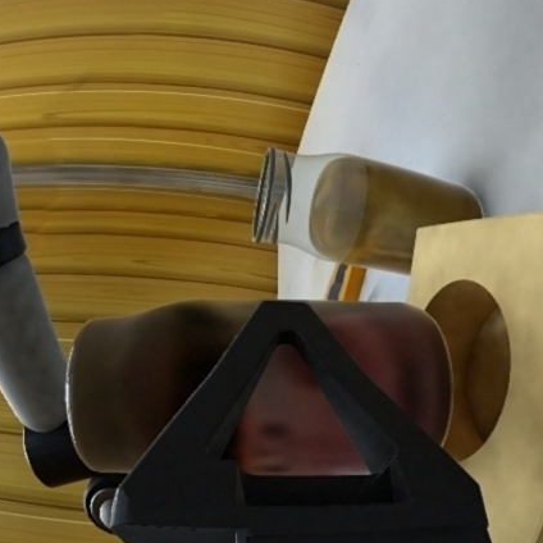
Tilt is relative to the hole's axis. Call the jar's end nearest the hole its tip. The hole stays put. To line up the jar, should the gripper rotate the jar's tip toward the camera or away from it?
Rotate the tip 3° away from the camera.
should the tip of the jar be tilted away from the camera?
yes
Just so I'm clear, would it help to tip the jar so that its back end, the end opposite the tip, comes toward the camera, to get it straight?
Yes
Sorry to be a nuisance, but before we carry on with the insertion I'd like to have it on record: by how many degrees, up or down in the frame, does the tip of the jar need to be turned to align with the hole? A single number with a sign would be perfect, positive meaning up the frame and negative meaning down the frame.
-6°
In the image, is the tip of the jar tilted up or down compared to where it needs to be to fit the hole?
up
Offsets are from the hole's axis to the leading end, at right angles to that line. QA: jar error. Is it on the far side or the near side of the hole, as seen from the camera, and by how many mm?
Far side, 12.1 mm
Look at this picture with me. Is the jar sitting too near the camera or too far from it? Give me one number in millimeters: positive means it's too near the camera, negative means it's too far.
-12.1 mm
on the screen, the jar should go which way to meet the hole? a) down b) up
b
